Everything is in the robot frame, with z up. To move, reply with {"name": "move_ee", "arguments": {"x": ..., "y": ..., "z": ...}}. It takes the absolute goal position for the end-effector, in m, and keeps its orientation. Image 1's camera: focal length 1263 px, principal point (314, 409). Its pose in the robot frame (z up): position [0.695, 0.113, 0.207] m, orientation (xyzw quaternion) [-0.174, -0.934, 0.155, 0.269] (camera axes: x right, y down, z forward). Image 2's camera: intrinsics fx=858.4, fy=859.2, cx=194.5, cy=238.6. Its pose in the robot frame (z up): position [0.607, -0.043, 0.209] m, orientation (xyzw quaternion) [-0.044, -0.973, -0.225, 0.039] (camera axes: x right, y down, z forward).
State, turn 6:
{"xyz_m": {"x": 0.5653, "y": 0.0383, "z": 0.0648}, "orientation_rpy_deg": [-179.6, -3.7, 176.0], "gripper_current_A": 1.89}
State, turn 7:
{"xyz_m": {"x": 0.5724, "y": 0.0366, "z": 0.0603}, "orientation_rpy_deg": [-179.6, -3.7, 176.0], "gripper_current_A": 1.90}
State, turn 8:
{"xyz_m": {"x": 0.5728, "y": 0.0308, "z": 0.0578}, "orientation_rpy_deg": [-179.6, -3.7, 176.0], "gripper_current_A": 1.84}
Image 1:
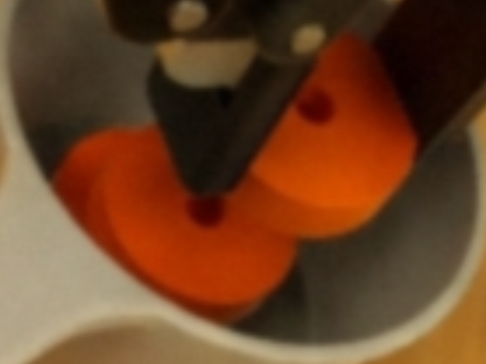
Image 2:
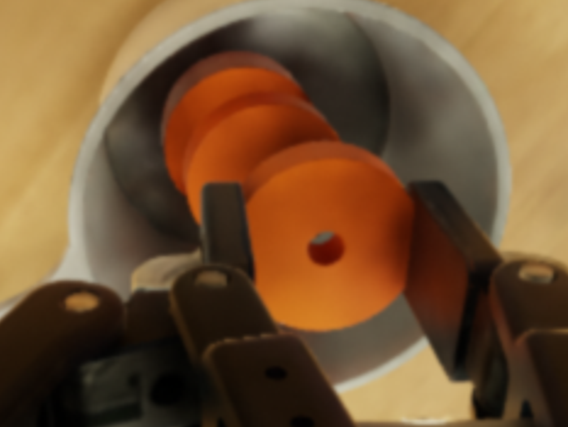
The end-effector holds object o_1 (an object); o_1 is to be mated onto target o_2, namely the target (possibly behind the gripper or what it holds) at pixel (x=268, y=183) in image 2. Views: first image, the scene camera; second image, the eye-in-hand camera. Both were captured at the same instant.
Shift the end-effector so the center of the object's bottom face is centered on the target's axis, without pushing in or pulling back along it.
{"name": "move_ee", "arguments": {"x": 0.5789, "y": 0.0297, "z": 0.0578}}

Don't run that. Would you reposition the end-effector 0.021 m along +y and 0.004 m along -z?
{"name": "move_ee", "arguments": {"x": 0.5728, "y": 0.0518, "z": 0.0538}}
